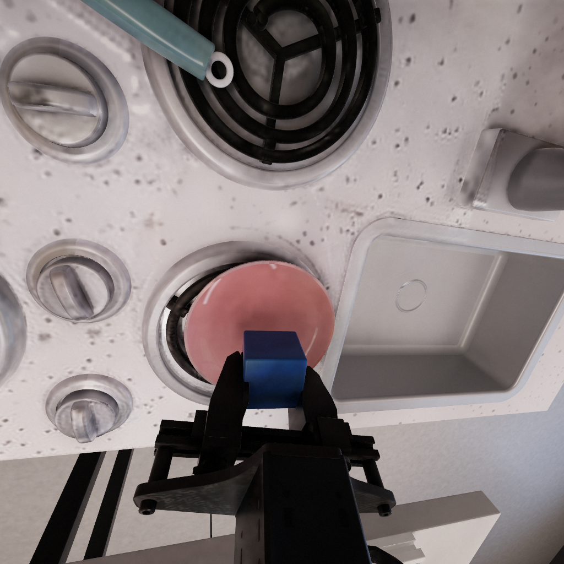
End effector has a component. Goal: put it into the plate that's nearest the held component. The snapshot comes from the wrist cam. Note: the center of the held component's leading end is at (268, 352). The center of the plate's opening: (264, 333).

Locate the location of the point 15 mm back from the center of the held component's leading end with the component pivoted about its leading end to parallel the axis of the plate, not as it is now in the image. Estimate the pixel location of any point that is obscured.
(273, 368)
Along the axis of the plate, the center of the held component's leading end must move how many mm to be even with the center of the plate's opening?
19 mm
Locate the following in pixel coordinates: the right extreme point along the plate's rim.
(330, 310)
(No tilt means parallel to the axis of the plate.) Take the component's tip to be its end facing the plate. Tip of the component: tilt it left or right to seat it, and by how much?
Left by 4°
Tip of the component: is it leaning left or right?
Right.
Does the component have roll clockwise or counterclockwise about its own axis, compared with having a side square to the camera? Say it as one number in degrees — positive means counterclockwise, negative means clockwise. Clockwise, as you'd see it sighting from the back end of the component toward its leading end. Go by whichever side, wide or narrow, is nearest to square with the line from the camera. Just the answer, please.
-14
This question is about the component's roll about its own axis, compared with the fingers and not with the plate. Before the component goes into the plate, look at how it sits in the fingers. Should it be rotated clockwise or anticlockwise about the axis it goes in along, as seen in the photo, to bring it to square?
It should be rotated clockwise.
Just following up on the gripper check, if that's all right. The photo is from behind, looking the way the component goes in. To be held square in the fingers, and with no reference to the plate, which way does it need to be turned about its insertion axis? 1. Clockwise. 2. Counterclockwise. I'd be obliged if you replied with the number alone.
1
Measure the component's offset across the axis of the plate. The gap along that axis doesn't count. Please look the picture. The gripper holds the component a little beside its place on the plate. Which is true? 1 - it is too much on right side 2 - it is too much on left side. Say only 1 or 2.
2
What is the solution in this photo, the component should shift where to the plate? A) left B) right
B
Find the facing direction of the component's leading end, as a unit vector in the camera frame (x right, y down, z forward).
[-0.14, -0.31, 0.94]
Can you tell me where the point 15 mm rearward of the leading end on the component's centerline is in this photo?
(271, 367)
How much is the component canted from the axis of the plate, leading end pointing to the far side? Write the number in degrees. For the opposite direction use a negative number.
4
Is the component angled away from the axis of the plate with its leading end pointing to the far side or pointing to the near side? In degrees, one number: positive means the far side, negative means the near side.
4
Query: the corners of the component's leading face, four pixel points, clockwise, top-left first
(243, 329), (296, 330), (291, 373), (240, 373)
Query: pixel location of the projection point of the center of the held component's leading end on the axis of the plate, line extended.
(269, 350)
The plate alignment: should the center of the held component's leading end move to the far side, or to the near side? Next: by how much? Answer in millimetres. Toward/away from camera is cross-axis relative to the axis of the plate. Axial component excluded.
1 mm to the near side
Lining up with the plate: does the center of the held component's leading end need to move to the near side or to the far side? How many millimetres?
1 mm to the near side
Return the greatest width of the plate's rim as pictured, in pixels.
146
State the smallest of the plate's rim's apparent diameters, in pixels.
123
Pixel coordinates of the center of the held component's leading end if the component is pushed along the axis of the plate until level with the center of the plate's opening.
(262, 335)
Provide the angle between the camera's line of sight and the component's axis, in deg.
33
